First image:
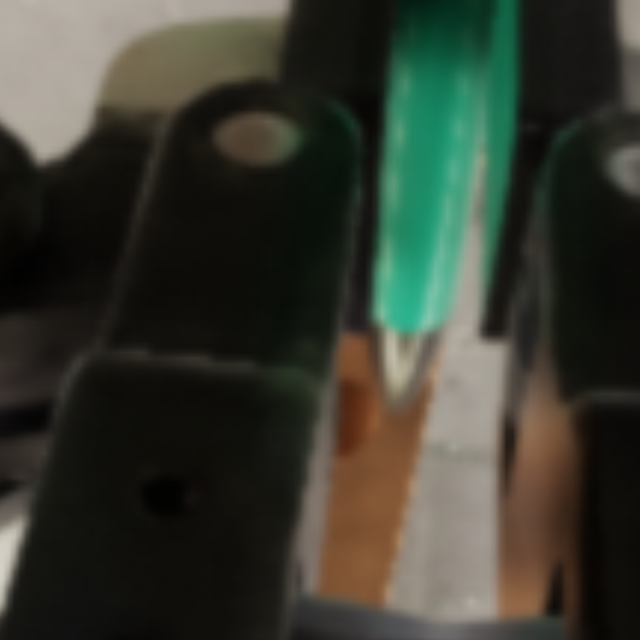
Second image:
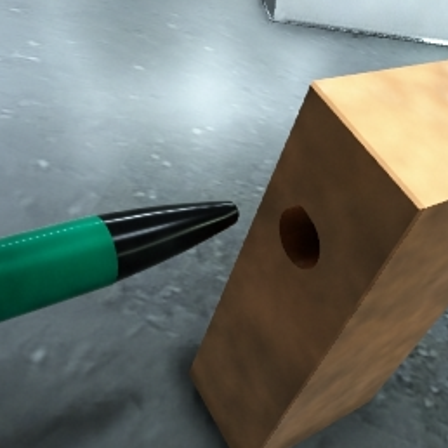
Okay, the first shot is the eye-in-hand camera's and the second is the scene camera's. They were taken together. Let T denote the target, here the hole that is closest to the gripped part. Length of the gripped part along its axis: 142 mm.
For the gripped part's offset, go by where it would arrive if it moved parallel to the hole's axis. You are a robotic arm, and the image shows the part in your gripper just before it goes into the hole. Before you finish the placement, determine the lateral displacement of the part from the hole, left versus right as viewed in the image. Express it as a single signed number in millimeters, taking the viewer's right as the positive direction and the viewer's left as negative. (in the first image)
+7 mm

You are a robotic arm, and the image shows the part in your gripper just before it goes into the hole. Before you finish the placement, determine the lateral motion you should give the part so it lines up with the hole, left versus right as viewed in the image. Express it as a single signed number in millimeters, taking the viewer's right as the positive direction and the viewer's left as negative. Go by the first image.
-7 mm

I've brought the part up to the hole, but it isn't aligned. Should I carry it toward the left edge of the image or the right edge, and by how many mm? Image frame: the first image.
The left edge, 7 mm

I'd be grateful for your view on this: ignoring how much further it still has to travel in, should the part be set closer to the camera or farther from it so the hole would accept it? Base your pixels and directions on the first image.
farther

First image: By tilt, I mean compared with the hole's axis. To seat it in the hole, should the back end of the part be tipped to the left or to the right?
right

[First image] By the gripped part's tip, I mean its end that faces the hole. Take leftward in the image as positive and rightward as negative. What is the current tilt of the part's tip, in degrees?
-2°

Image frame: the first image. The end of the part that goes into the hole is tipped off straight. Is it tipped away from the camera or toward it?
away

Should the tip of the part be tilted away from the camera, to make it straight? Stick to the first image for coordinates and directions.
No
